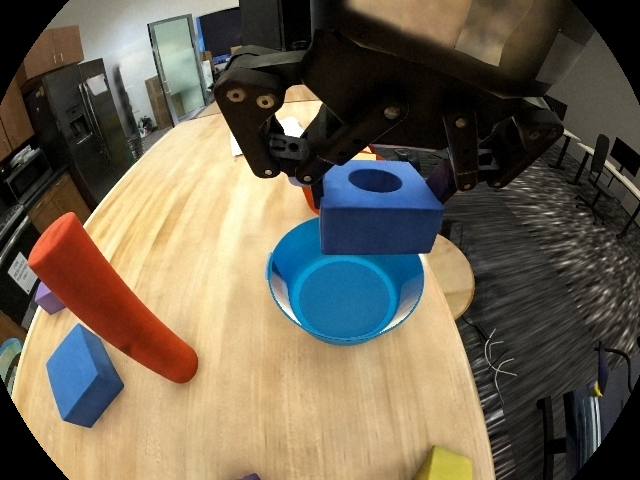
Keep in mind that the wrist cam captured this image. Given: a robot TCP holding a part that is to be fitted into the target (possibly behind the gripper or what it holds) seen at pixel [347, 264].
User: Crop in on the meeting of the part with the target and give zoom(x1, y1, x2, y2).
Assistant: zoom(250, 170, 510, 430)
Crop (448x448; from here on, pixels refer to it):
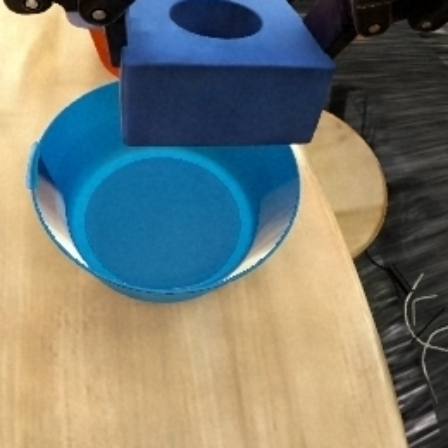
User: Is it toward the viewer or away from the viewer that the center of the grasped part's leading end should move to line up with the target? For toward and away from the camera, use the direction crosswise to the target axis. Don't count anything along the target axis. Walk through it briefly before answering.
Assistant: Bottom at (205, 90), target at (168, 163)
Gap along the axis ≈ 19.2 mm
Pushed straight in, it lands at (200, 120)
Its miss has a component of 46.6 px away from the viewer
Scale that way ≈ 1.63 px/mm
Offset = 46.6 / 1.63 = 28.6 mm
Answer: Toward
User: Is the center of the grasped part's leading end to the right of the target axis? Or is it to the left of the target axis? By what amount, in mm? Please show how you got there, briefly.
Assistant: Bottom at (205, 90), target at (168, 163)
Gap along the axis ≈ 19.2 mm
Pushed straight in, it lands at (200, 120)
Its miss has a component of 27.2 px to the right
Scale that way ≈ 2.18 px/mm
Offset = 27.2 / 2.18 = 12.5 mm
Answer: 12.5 mm right
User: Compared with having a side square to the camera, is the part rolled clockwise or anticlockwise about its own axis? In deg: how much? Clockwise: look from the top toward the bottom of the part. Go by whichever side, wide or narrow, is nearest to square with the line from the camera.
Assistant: 14 deg anticlockwise
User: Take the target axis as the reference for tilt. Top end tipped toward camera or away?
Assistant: away
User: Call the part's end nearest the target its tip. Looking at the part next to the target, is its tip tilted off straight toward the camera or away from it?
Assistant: Its tip is tilted off toward the camera.
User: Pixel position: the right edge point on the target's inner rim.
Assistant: (298, 178)
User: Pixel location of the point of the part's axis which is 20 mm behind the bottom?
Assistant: (210, 51)
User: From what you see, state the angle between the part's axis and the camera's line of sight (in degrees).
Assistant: 56
